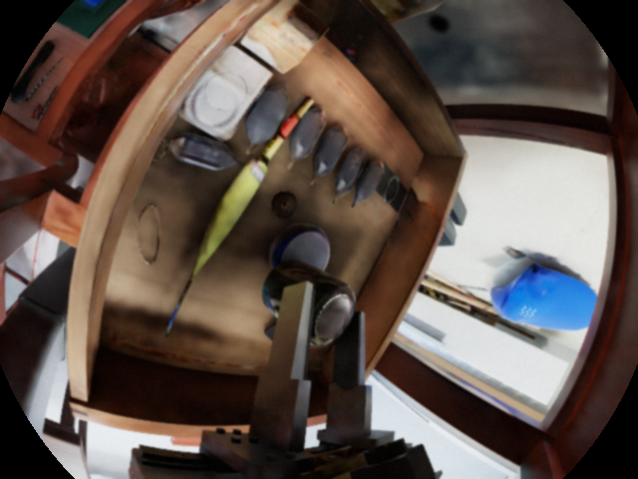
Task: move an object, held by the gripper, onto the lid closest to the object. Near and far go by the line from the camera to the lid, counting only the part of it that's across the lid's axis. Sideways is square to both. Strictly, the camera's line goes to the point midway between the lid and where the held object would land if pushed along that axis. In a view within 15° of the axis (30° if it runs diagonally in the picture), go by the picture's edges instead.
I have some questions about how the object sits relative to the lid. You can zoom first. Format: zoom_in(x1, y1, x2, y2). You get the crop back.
zoom_in(190, 200, 360, 370)
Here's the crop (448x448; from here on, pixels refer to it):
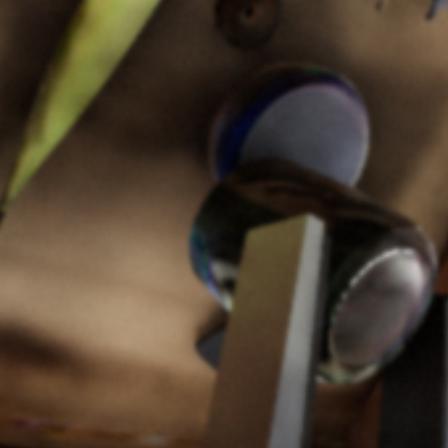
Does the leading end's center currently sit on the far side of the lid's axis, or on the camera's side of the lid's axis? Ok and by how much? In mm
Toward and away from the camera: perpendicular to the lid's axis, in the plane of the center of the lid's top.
Camera's side, 4 mm
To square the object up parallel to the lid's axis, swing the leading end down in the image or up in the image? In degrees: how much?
Up, 7°
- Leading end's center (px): [250, 225]
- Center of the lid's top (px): [305, 153]
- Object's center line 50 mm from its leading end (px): [382, 300]
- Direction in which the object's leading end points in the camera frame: [-0.62, -0.15, 0.77]
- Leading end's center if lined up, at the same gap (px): [313, 159]
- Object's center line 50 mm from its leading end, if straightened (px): [368, 327]
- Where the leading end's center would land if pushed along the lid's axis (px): [243, 218]
